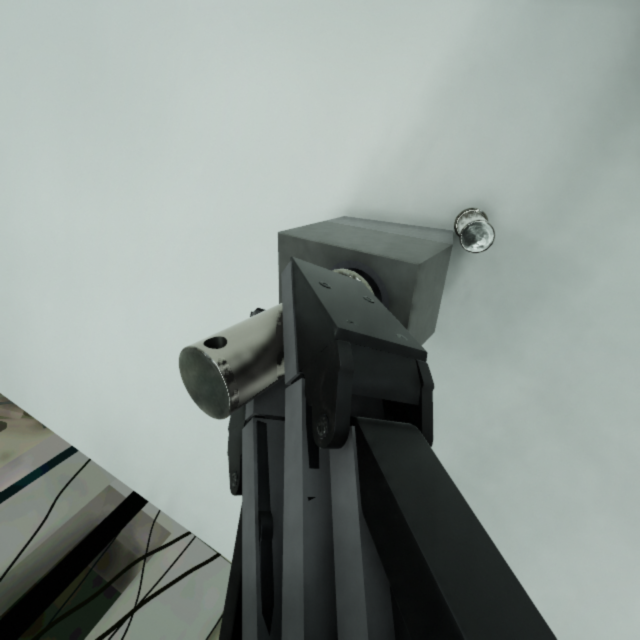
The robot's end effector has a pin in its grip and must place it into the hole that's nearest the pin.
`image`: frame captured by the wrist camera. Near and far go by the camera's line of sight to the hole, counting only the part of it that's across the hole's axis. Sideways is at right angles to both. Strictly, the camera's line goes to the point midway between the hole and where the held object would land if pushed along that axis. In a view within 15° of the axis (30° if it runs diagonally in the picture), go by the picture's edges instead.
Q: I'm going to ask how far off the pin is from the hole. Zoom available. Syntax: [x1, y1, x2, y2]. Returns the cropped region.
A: [170, 120, 540, 490]
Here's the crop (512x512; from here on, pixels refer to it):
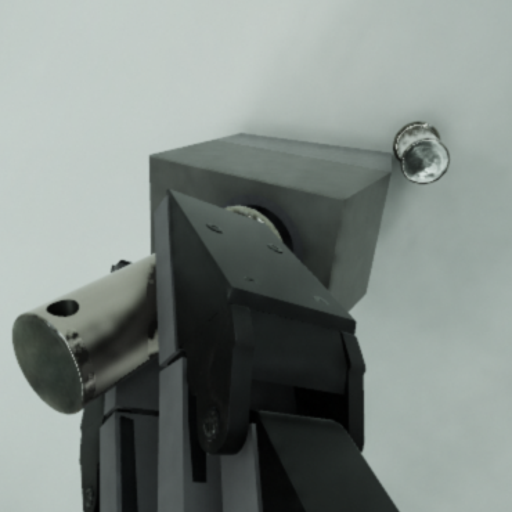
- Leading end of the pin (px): (245, 251)
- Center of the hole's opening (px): (254, 247)
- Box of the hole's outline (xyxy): [218, 204, 293, 288]
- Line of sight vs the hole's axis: 37°
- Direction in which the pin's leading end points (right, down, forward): [0.60, -0.34, 0.73]
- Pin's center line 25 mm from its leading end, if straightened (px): (187, 284)
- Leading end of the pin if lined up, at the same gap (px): (222, 265)
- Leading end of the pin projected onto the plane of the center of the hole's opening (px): (277, 233)
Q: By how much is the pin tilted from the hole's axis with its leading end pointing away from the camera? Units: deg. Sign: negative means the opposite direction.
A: 0
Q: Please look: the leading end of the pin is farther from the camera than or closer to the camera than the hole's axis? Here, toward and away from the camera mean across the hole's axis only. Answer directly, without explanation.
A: Closer
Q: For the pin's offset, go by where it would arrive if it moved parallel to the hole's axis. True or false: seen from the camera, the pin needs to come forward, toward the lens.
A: False
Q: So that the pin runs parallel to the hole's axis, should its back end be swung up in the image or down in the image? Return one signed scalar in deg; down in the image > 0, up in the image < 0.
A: 0
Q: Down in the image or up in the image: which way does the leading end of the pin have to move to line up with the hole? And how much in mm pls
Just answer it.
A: 0.2 mm down
